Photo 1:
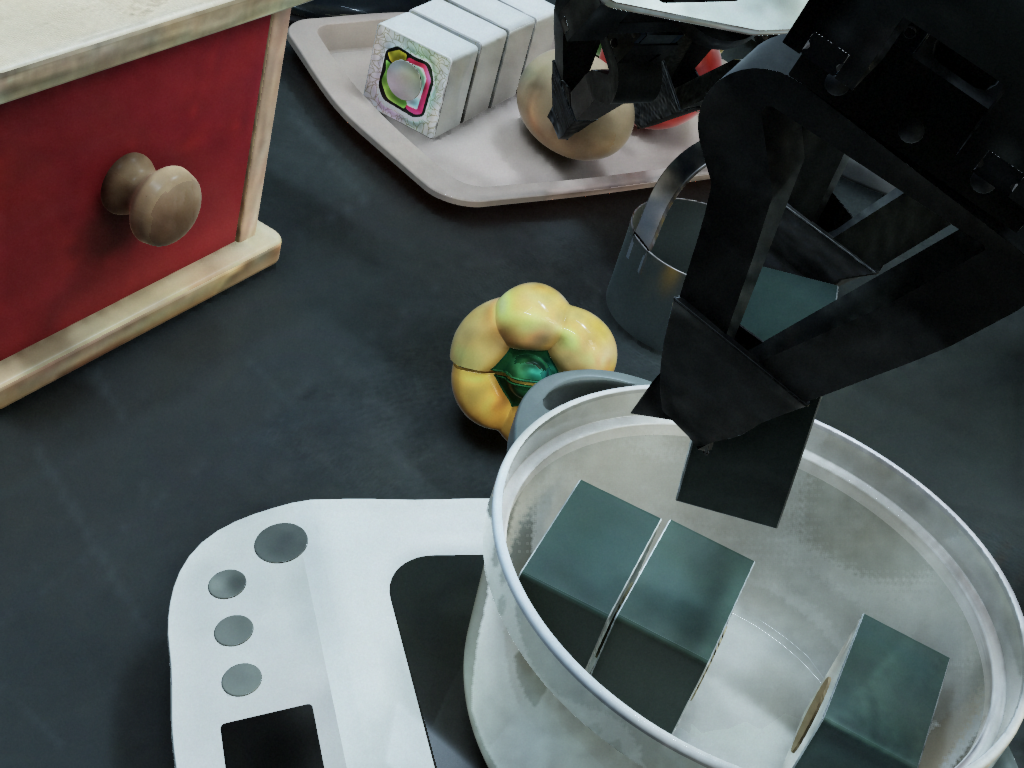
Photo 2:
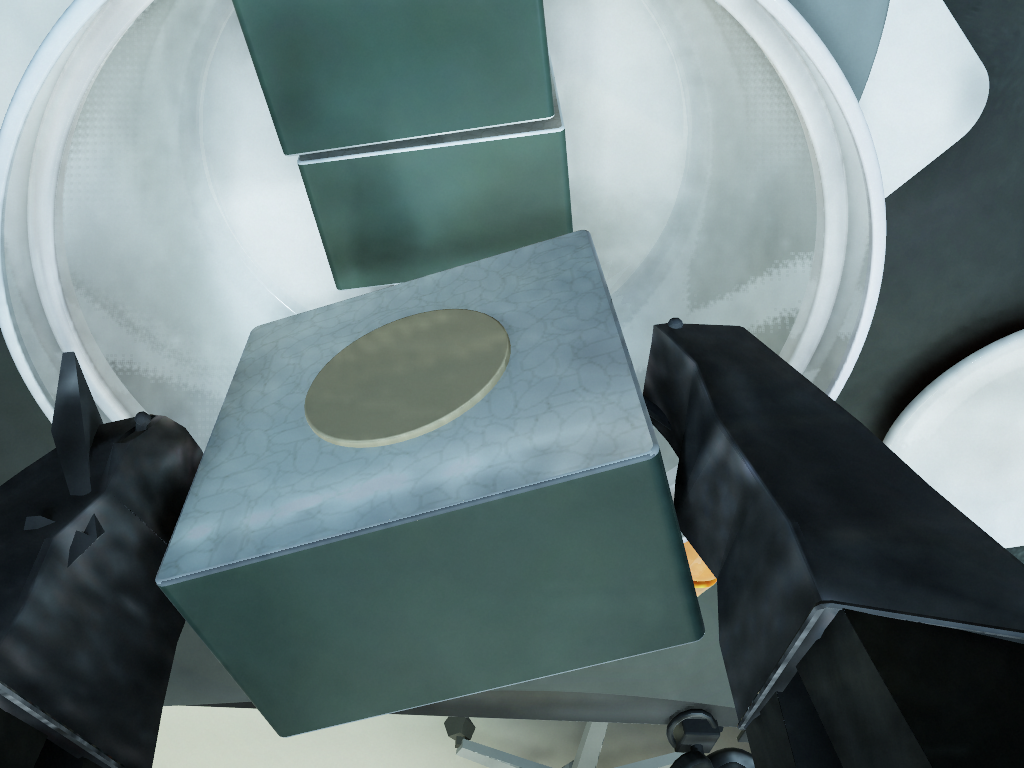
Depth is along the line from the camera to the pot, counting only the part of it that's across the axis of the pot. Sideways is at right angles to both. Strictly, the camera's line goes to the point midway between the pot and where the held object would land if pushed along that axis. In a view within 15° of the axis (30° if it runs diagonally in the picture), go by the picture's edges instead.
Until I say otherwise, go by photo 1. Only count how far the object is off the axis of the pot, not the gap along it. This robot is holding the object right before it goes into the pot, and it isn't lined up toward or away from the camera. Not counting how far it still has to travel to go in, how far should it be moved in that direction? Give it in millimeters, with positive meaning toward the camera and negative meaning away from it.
+1.9 mm
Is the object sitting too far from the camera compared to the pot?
Yes
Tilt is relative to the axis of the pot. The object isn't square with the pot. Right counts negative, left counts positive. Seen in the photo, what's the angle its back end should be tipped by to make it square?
-5.9°
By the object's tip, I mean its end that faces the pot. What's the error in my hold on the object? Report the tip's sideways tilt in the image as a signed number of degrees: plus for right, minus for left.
5.9°
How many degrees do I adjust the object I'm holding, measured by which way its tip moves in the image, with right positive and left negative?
-5.9°
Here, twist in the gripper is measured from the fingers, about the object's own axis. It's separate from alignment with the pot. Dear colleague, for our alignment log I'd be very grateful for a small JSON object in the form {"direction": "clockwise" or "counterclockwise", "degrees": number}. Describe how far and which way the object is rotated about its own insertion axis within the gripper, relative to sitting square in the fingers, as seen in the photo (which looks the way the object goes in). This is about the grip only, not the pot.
{"direction": "counterclockwise", "degrees": 12.7}
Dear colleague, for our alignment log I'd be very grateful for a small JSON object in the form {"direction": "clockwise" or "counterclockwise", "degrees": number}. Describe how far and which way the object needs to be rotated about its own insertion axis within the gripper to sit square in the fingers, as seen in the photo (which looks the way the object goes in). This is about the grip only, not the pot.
{"direction": "clockwise", "degrees": 12.7}
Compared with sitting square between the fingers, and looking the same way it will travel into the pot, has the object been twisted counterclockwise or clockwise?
counterclockwise
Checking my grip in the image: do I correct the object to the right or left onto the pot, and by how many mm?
Right, 13.6 mm
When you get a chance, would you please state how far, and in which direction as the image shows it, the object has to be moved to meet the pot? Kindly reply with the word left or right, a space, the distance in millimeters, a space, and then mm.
right 13.6 mm
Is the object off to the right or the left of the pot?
It's off to the left.
